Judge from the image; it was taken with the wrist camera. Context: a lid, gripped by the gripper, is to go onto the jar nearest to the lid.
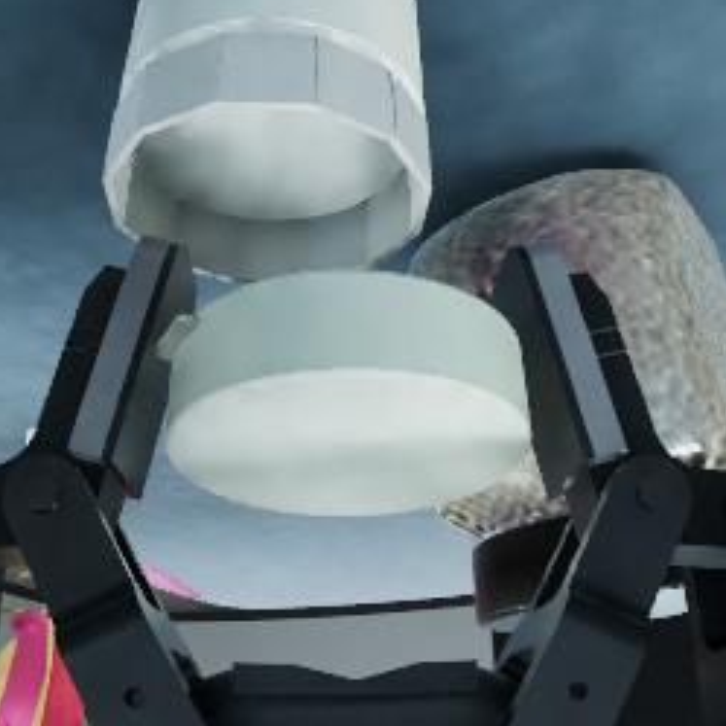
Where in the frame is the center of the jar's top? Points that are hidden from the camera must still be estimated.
(266, 207)
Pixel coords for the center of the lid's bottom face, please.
(346, 365)
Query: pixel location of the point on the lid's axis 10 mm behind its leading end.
(347, 423)
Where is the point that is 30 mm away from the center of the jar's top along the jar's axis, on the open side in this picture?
(260, 386)
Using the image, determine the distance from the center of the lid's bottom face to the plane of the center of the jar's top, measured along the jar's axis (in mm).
22.2
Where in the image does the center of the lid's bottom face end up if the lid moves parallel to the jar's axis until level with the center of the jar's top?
(344, 243)
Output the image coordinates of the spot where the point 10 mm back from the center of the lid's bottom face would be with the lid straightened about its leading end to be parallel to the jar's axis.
(348, 425)
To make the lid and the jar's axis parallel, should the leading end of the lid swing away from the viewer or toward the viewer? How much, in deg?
5.1° toward
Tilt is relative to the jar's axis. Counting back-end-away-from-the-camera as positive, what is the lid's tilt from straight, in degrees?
-5.1 degrees
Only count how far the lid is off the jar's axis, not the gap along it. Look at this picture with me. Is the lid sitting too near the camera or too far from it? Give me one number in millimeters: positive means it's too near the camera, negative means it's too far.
-10.4 mm
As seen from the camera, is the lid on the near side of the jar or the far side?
far
